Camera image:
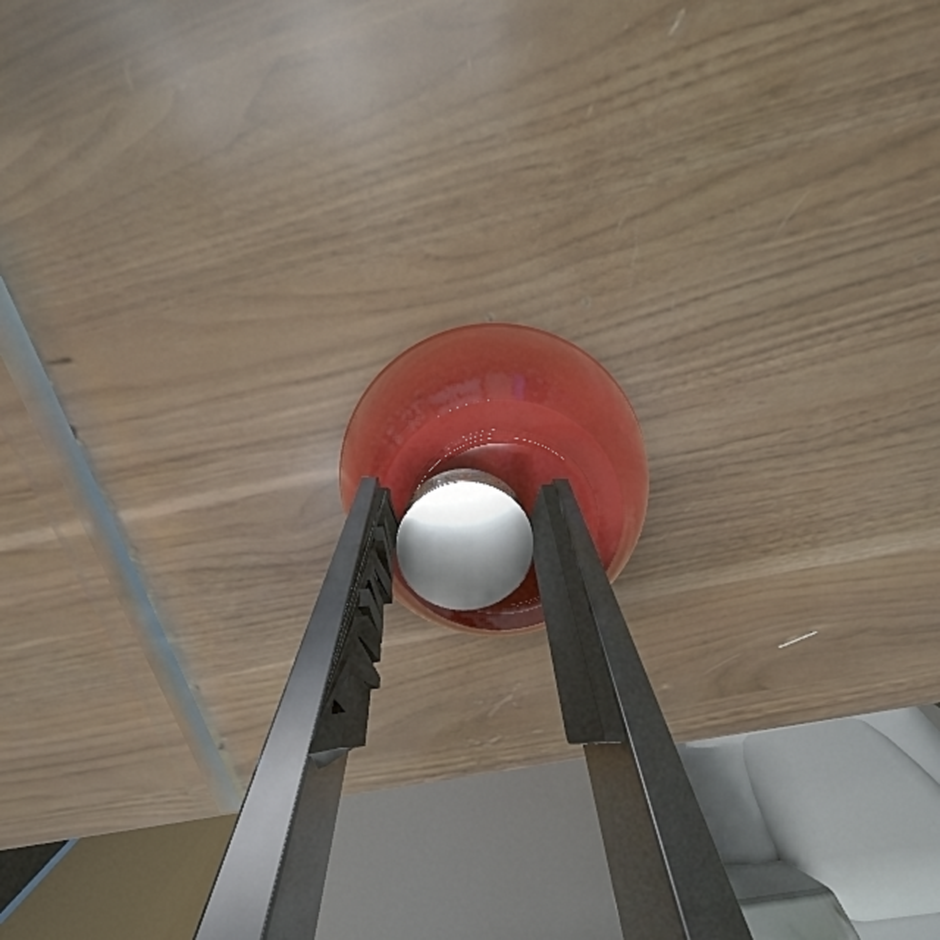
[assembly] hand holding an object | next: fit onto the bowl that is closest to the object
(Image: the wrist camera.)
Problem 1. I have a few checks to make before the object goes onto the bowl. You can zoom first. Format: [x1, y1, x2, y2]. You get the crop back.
[270, 220, 720, 670]
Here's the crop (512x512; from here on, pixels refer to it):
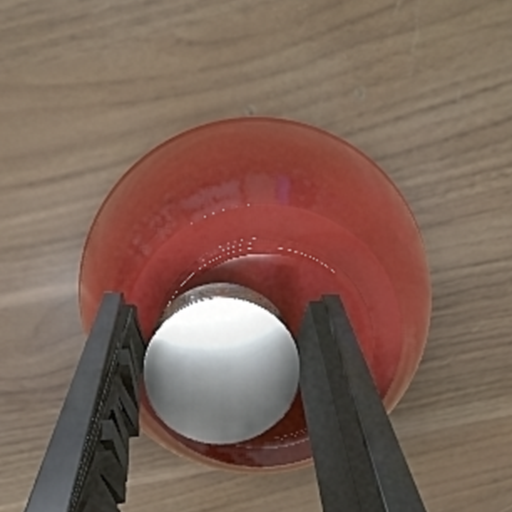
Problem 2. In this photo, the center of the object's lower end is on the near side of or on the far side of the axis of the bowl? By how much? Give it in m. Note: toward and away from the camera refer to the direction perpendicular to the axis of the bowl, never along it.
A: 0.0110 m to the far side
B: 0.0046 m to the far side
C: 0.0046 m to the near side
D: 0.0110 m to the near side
C
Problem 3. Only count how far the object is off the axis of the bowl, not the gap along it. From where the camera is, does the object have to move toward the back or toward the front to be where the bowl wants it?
back
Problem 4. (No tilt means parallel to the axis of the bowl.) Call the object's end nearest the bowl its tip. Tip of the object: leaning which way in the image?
Left
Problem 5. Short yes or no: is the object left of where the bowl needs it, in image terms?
Yes
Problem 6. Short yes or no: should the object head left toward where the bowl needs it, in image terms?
No
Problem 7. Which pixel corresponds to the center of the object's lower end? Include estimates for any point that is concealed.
x=221, y=352
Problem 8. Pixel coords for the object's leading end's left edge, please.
x=149, y=359
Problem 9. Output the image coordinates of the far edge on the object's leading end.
x=226, y=416
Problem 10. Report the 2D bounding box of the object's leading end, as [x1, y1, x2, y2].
[149, 283, 291, 416]
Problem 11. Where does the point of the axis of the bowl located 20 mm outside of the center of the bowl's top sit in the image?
x=269, y=380
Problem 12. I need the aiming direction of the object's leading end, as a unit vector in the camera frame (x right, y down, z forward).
[-0.05, -0.20, 0.98]
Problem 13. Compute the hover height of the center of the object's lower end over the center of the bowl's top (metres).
0.0114
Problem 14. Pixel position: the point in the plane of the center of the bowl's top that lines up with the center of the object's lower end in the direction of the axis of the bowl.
x=222, y=337
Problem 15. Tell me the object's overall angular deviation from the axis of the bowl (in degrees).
3.6
